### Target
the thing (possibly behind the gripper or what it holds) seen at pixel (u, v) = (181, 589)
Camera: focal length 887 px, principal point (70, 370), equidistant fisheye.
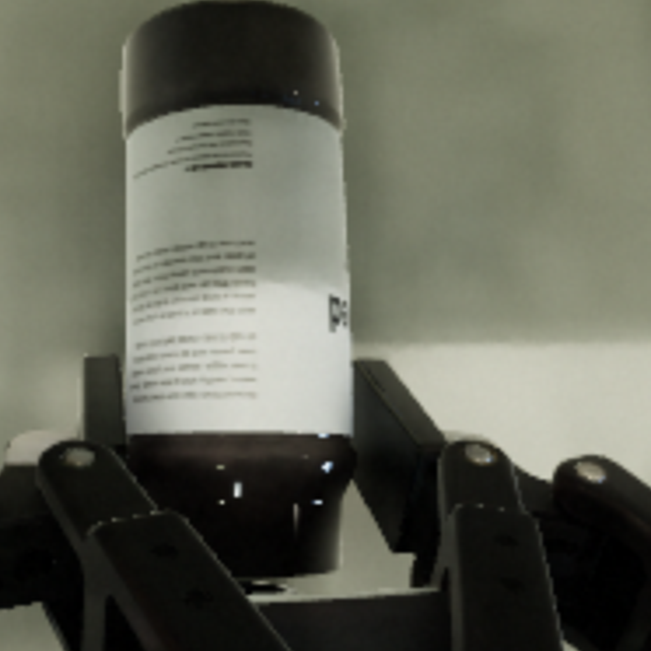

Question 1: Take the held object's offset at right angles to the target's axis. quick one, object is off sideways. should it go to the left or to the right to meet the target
to the left
